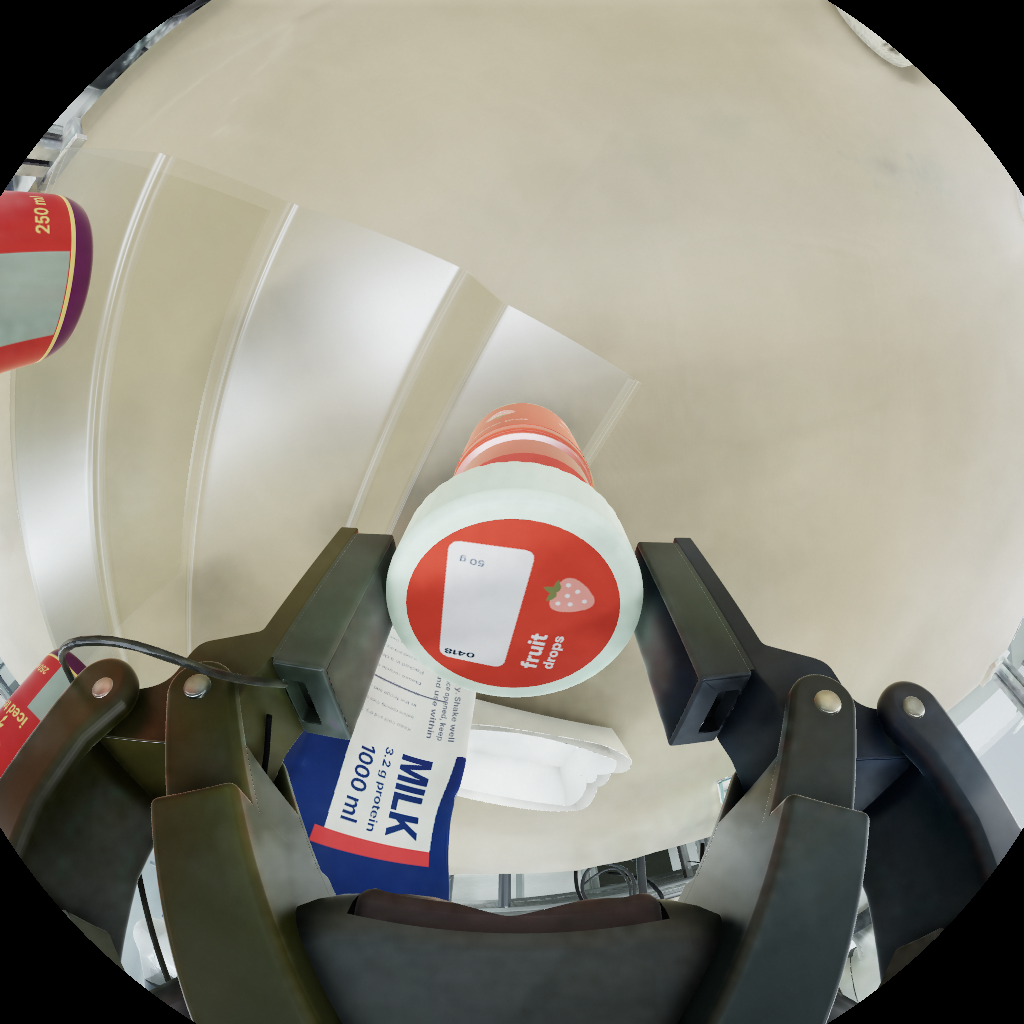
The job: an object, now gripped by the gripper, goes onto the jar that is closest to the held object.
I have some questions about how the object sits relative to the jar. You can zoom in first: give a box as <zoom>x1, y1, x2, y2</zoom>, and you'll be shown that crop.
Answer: <zoom>370, 400, 690, 720</zoom>
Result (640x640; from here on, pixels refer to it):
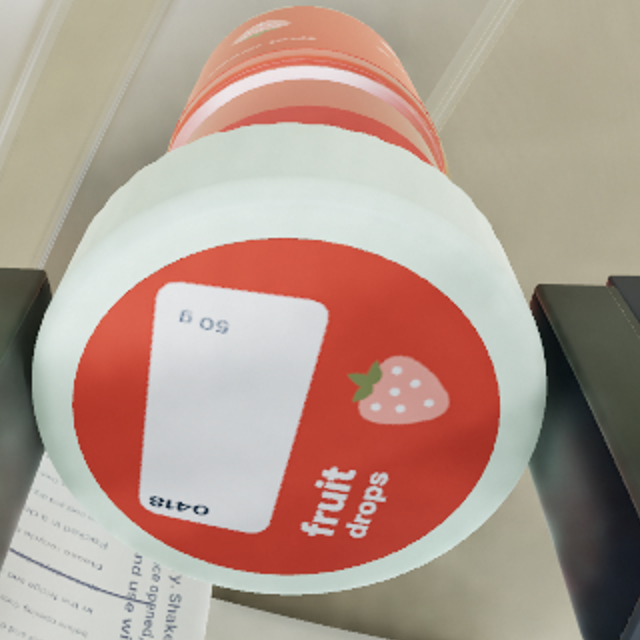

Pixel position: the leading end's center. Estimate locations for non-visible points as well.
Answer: (290,341)

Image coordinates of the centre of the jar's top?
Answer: (307,255)

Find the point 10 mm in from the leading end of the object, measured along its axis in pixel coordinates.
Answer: (289,390)

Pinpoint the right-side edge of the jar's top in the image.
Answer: (461,251)

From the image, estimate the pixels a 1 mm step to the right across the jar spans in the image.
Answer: 6.5

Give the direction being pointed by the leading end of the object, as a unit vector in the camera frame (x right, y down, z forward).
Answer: [0.02, -0.42, 0.91]

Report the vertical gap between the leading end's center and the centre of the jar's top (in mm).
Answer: 29

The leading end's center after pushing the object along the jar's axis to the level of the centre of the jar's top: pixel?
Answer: (289,240)

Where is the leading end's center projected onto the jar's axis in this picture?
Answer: (312,359)

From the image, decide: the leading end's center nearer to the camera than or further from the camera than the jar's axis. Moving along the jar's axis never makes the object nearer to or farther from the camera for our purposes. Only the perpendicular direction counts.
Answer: nearer

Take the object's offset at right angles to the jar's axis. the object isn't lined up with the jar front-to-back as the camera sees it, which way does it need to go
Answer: back, away from the camera

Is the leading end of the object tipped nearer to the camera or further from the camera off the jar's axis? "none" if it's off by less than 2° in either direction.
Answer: none

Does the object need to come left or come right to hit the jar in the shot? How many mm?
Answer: Right, 3 mm

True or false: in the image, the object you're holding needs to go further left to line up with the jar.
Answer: False
